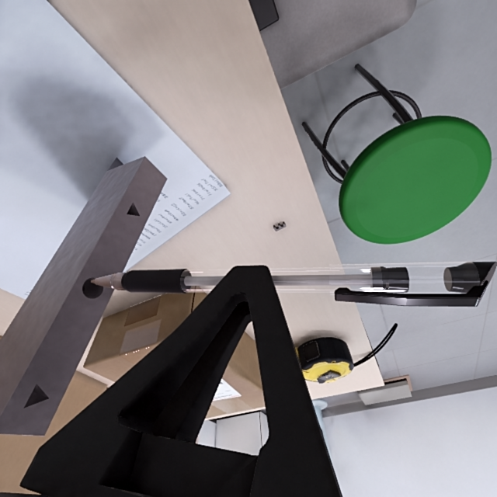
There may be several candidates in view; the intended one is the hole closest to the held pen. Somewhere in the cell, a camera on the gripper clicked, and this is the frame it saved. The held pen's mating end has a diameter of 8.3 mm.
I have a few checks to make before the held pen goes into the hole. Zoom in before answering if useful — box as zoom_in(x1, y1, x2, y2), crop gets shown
zoom_in(20, 240, 140, 360)
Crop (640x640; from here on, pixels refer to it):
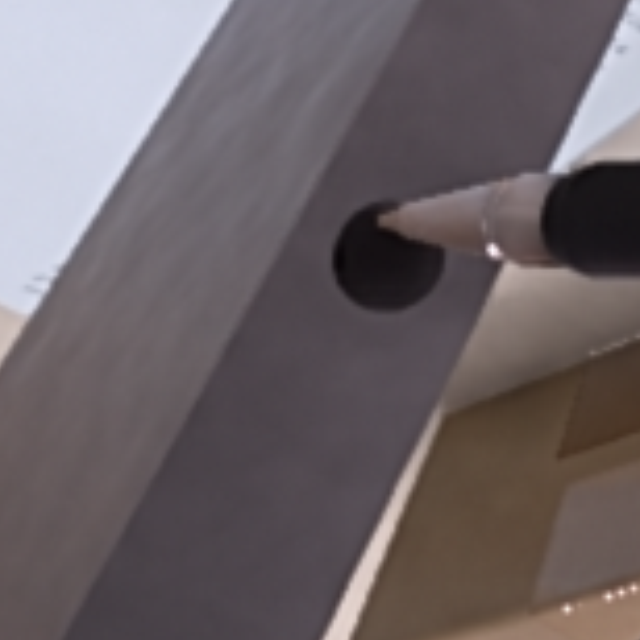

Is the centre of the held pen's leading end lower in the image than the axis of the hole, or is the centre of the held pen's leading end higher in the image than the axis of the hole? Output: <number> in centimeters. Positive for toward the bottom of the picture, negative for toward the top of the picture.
-0.33

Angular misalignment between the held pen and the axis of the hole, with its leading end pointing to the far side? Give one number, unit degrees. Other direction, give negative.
-14

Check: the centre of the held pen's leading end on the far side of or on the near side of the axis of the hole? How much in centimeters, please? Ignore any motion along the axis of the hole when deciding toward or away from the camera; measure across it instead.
near side, 0.71 cm

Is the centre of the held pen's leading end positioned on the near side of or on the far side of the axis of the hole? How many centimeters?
near side, 0.71 cm
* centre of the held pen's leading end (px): (381, 221)
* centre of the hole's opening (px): (391, 255)
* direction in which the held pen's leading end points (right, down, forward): [-0.95, 0.04, 0.31]
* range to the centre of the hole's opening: 17.2 cm
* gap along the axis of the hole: 1.09 cm
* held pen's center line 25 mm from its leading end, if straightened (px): (547, 214)
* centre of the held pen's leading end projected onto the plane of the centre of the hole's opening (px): (318, 223)
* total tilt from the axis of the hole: 14°
